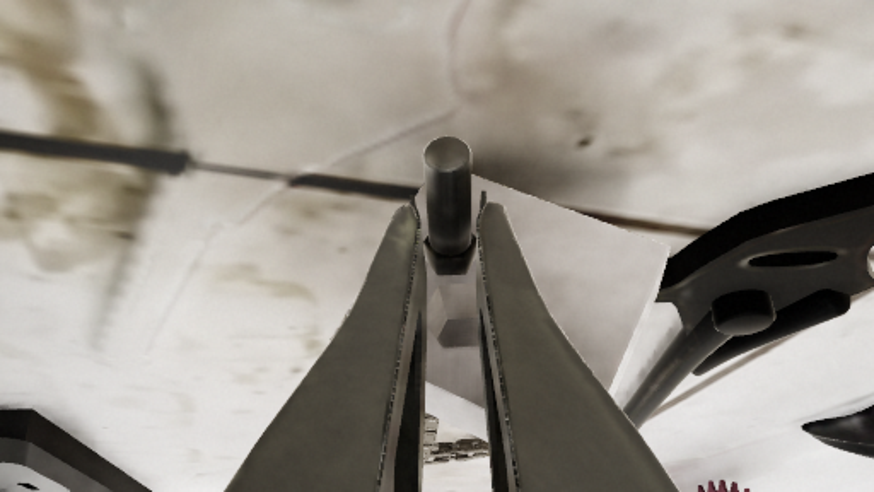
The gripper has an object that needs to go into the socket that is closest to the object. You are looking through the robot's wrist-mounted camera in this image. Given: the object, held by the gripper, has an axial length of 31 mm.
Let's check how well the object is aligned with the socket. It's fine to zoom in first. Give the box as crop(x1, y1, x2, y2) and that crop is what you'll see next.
crop(300, 50, 610, 360)
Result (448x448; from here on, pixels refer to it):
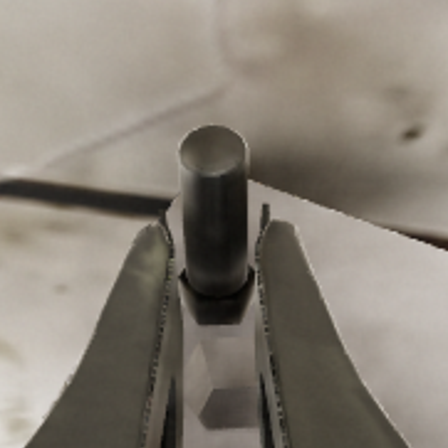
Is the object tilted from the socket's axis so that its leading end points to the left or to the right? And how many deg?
Left, 6 degrees
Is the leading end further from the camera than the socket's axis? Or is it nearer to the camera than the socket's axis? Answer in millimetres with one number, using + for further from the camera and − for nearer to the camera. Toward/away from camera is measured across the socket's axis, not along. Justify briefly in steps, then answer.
Leading end at (218, 299), socket at (232, 382)
Gap along the axis ≈ 14.9 mm
Pushed straight in, it lands at (228, 345)
Its miss has a component of 36.5 px further from the camera
Scale that way ≈ 6.01 px/mm
Offset = 36.5 / 6.01 = 6.1 mm
=> 6.1
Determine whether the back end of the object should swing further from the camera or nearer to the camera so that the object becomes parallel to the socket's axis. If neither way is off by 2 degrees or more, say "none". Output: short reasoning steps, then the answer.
If it were straight, the object would be seen about 29° from end-on
It's seen about 35° from end-on
Its back end leans 35 - 29 = 6° further from the camera, so its leading end points nearer to the camera
=> Nearer
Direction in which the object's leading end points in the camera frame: [0.04, 0.59, 0.81]
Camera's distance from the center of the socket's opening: 17.2 cm
